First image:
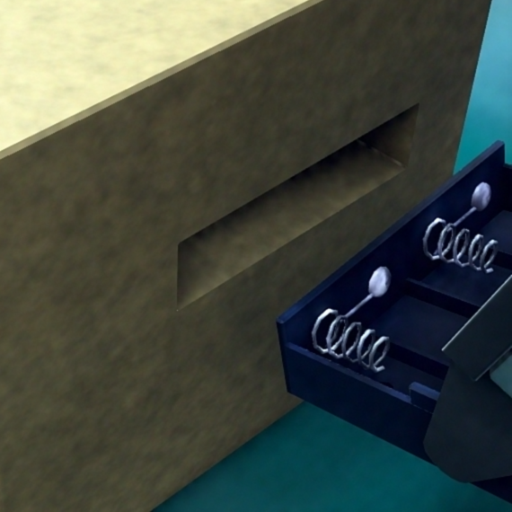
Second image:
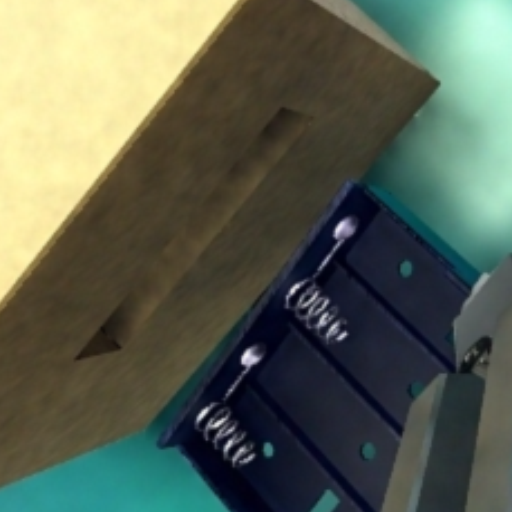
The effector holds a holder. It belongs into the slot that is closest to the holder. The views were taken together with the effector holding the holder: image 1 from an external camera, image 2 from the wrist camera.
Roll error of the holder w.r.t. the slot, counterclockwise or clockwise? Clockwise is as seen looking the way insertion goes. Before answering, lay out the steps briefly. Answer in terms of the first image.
Across its leading end, its midline runs from (390, 220) to (397, 293)
Matched to the slot, that would run from (392, 219) to (395, 294)
So it's rolled about 2° counterclockwise
=> counterclockwise

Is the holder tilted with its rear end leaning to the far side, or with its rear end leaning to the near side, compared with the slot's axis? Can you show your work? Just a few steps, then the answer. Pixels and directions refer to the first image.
Leading end at (394, 257)
10 mm back along its center line: (445, 275)
If it were straight, that would be at (441, 287)
The difference has a component of 2.6 px to the near side
At about 2.28 px/mm, that's 2.6 / 2.28 = 1.1 mm
Its rear end leans asin(1.1 / 10) = 6° that way, so its leading end points to the far side
=> near side

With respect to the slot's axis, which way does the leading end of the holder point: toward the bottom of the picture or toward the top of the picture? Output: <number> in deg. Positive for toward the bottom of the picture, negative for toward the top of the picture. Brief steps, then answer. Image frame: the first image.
Leading end at (394, 257)
10 mm back along its center line: (445, 275)
If it were straight, that would be at (441, 287)
The difference has a component of 11.9 px toward the top of the picture
At about 6.03 px/mm, that's 11.9 / 6.03 = 2.0 mm
Its rear end leans asin(2.0 / 10) = 12° that way, so its leading end points toward the bottom of the picture
=> +12

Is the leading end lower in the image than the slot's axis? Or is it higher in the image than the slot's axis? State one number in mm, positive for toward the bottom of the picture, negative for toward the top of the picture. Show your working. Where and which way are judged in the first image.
Leading end at (394, 257), slot at (303, 202)
Gap along the axis ≈ 21.1 mm
Pushed straight in, it lands at (303, 200)
Its miss has a component of 1.4 px toward the top of the picture
Scale that way ≈ 5.41 px/mm
Offset = 1.4 / 5.41 = 0.3 mm
=> -0.3
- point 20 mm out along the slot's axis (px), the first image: (389, 256)
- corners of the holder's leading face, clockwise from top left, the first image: (270, 317), (494, 137), (495, 208), (282, 391)
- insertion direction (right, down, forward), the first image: [-0.60, -0.48, 0.63]
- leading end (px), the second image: (269, 314)
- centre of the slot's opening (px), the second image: (195, 237)
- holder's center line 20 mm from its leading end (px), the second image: (338, 387)
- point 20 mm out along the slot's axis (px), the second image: (266, 309)
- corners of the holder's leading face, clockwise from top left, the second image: (344, 175), (386, 188), (205, 433), (151, 441)
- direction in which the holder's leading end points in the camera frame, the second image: [-0.68, -0.62, 0.39]
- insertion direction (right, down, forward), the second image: [-0.71, -0.68, 0.17]
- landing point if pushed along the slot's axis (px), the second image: (193, 238)
